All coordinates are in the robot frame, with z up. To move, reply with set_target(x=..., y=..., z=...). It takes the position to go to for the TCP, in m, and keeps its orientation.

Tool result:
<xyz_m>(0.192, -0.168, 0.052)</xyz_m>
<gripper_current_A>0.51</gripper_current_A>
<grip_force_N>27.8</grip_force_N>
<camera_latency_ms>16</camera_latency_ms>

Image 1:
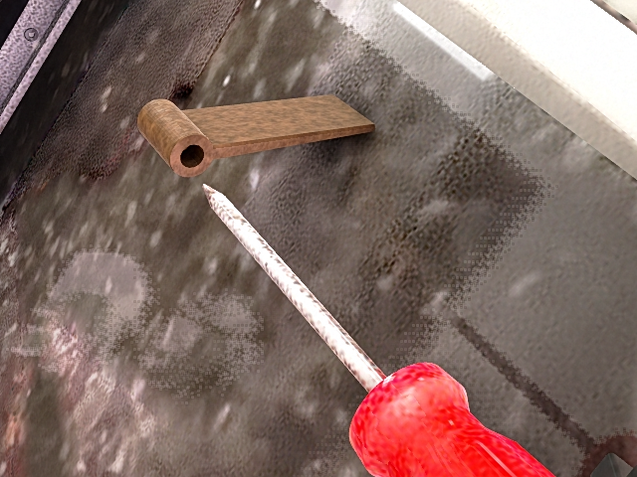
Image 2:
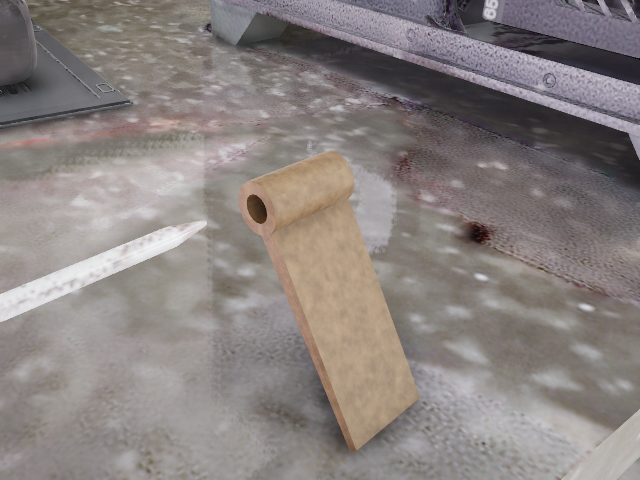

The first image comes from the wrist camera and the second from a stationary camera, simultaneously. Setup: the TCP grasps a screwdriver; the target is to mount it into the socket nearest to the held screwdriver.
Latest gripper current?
0.51 A
